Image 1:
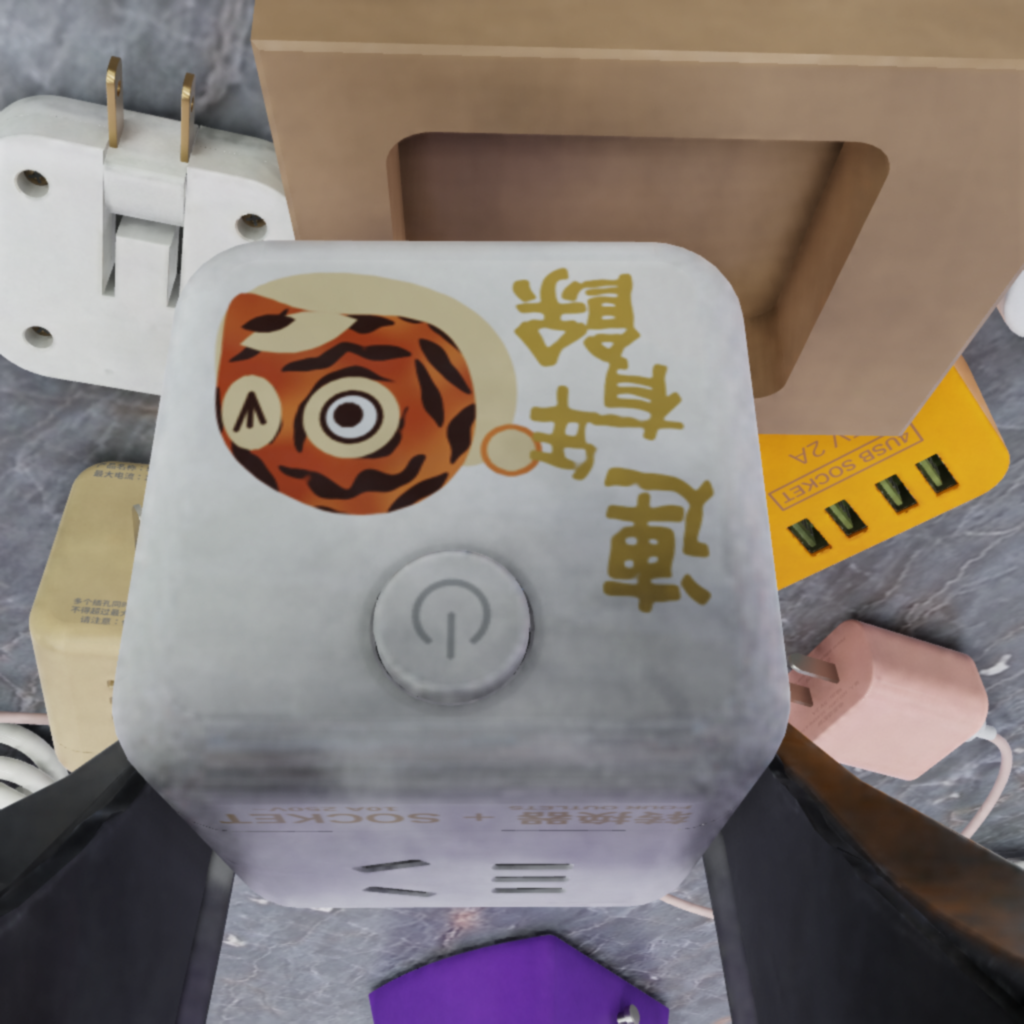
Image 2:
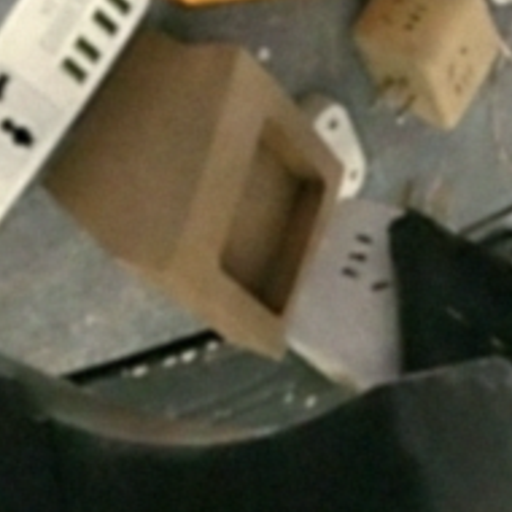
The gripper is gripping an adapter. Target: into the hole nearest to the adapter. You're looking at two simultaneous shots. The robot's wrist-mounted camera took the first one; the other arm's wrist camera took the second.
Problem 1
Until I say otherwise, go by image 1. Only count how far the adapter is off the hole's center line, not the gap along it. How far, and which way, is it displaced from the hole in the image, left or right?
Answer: 20 mm left
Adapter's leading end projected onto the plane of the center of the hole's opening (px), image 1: x=469, y=221
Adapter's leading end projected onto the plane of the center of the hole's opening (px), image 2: x=286, y=275
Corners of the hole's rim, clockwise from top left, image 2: x=265, y=110, x=328, y=182, x=281, y=322, x=214, y=265
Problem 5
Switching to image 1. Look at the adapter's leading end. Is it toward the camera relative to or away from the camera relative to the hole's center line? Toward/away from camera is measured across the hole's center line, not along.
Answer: Toward
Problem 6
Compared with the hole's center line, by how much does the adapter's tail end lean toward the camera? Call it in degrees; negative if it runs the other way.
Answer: 4
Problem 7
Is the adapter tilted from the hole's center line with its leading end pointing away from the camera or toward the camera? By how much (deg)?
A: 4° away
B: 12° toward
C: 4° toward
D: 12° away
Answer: A
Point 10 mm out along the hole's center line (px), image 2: x=296, y=225
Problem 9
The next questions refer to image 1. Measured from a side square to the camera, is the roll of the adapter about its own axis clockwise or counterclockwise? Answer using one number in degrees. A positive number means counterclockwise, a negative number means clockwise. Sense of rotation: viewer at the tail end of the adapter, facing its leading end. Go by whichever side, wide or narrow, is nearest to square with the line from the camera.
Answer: 2
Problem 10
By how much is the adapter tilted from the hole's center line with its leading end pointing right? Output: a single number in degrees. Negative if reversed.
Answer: -1
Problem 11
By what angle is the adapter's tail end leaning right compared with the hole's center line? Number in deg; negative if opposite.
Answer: 1
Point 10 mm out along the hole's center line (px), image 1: x=617, y=349
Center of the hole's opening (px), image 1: x=615, y=288
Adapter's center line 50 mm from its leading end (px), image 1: x=460, y=787
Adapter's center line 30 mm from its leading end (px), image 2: x=391, y=310
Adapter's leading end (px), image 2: x=332, y=287
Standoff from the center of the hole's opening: 2.4 cm
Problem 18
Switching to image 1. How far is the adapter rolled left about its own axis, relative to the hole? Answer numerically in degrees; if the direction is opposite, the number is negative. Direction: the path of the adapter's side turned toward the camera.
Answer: 1
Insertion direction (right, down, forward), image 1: [0.00, -0.92, 0.40]
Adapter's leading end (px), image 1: x=466, y=382
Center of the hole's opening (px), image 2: x=277, y=221
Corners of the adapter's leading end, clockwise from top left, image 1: x=221, y=228, x=697, y=231, x=638, y=491, x=300, y=490
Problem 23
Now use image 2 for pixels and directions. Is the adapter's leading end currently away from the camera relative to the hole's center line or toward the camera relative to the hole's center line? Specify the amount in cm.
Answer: Away, 1.6 cm
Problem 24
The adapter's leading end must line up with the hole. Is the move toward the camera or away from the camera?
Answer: Toward
